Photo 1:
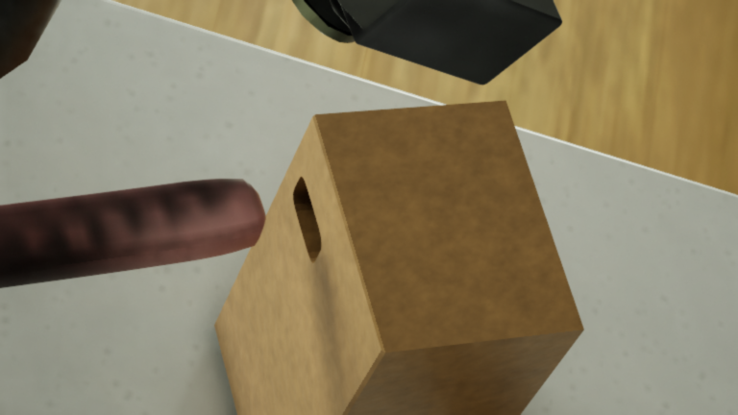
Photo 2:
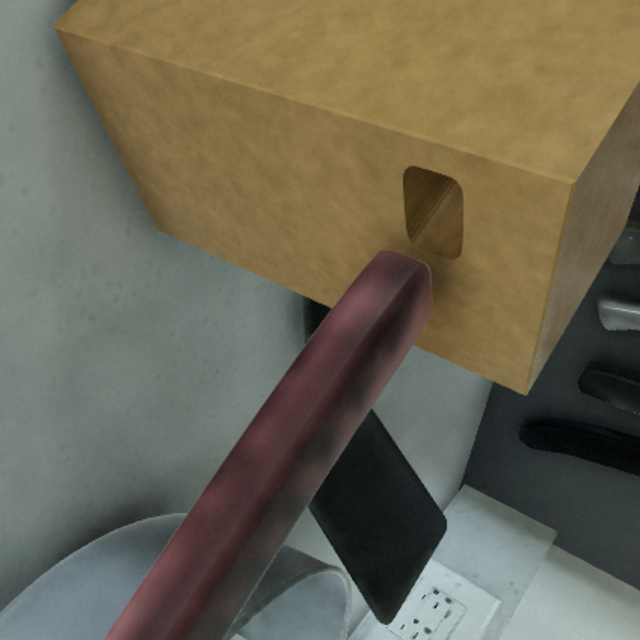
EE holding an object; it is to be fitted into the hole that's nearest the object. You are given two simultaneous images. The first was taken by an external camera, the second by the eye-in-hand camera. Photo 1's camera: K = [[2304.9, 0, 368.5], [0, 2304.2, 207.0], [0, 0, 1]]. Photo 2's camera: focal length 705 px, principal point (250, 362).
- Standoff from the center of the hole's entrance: 12.7 mm
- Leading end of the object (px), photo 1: (259, 209)
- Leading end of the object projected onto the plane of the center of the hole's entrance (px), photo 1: (308, 204)
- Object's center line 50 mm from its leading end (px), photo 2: (231, 534)
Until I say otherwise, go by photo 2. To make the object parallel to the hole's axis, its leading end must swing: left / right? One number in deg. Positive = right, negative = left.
0.0
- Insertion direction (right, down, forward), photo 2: [0.57, -0.77, 0.30]
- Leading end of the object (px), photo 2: (414, 270)
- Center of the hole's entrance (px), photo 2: (433, 215)
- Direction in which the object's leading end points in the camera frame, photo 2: [0.58, -0.79, 0.22]
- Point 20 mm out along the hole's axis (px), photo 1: (229, 226)
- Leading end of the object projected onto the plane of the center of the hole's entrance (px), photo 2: (453, 214)
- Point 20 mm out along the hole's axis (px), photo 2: (371, 302)
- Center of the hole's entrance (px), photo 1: (307, 219)
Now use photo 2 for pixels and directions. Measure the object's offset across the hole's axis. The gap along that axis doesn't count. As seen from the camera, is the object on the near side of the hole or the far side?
near
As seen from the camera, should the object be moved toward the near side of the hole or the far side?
far
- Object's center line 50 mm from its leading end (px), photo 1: (60, 243)
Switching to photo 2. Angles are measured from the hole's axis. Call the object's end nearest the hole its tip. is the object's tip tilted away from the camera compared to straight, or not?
no
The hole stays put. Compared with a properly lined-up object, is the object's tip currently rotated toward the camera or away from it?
The tip is rotated 4.4° toward the camera.
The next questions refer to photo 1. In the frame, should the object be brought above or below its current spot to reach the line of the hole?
Below
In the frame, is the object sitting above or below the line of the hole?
Above
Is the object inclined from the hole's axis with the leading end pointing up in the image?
Yes
